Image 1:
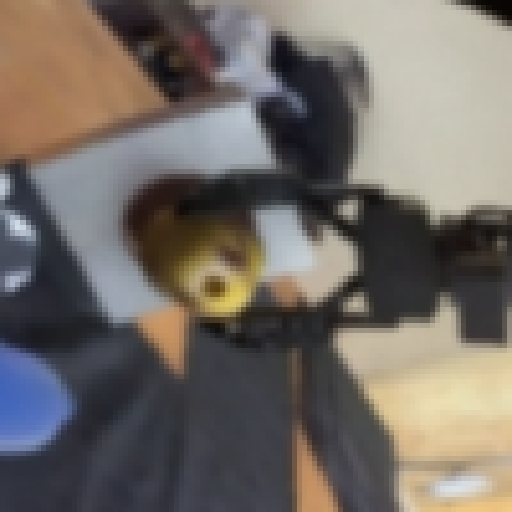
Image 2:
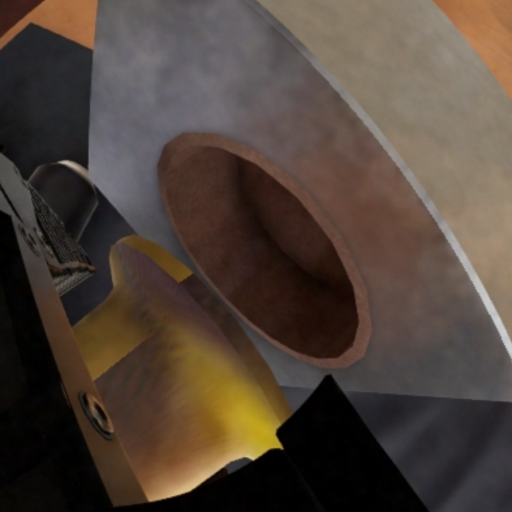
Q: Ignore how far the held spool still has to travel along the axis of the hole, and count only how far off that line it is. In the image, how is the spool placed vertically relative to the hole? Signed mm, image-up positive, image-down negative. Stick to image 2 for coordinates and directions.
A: -11.9 mm
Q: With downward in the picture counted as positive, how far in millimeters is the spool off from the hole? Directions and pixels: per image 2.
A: +11.9 mm
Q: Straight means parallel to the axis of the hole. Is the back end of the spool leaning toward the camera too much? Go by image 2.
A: Yes
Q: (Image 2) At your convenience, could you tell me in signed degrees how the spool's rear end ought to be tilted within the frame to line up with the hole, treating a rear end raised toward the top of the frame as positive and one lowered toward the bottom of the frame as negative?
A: -4°
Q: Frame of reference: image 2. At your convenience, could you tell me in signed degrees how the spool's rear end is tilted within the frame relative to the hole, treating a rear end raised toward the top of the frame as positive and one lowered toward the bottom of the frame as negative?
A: +4°
